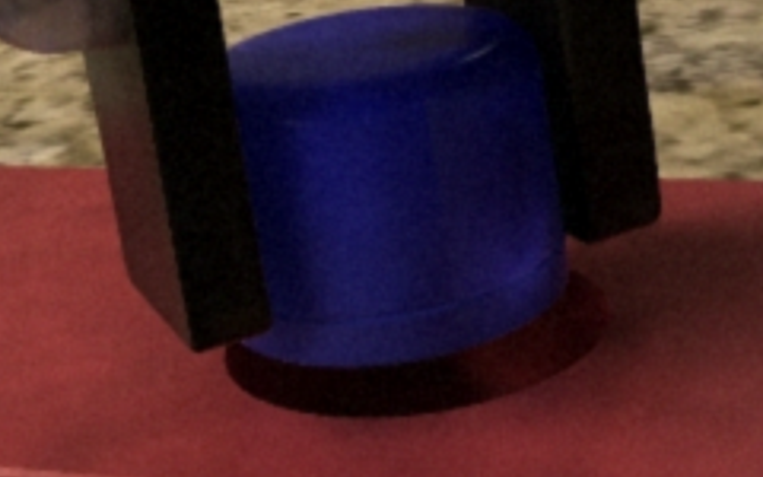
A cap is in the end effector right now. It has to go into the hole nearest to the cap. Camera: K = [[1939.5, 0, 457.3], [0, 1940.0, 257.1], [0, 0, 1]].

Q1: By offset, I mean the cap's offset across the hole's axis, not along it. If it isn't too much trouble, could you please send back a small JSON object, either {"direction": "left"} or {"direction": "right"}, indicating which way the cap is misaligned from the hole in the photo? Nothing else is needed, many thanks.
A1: {"direction": "left"}

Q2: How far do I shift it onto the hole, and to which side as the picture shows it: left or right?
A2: 1.2 mm to the right

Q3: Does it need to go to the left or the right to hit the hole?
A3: right

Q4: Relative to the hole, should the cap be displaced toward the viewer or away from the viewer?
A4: Toward the viewer

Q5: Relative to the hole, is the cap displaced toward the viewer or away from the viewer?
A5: Away from the viewer

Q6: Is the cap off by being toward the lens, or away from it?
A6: Away from the lens, 1.4 mm.
